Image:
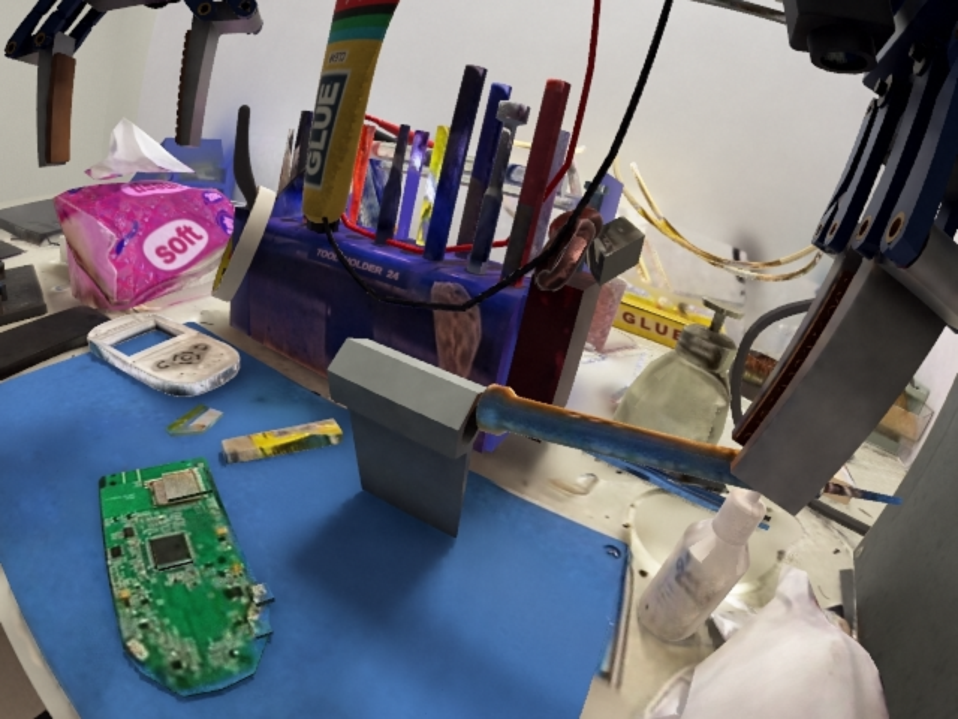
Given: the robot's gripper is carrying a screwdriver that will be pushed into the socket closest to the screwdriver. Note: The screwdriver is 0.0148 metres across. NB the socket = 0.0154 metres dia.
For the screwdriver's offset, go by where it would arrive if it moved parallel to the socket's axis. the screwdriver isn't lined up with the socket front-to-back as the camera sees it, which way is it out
forward, toward the camera
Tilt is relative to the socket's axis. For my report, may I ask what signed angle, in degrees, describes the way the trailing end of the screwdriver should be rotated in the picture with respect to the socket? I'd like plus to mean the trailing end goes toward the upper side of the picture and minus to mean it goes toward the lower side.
-7°
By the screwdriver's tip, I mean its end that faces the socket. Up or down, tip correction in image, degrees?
Up 7°
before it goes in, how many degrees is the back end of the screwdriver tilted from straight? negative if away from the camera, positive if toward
+12°
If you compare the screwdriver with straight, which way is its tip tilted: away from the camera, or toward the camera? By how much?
Away from the camera, 12 degrees
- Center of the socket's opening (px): (473, 423)
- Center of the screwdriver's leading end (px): (485, 406)
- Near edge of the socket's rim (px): (466, 421)
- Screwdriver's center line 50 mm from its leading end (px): (646, 447)
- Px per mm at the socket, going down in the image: 3.2
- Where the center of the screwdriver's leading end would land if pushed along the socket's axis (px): (478, 404)
